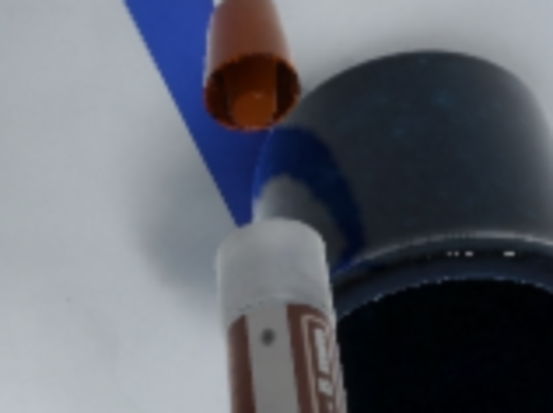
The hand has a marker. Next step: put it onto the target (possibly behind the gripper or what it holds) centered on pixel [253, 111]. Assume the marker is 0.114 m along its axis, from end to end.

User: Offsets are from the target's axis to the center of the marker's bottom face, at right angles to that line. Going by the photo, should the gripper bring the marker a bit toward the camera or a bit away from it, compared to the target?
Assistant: A bit away from the camera, 4.8 mm.

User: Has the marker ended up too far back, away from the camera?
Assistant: No

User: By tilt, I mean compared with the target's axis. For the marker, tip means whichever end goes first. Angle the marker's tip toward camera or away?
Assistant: away
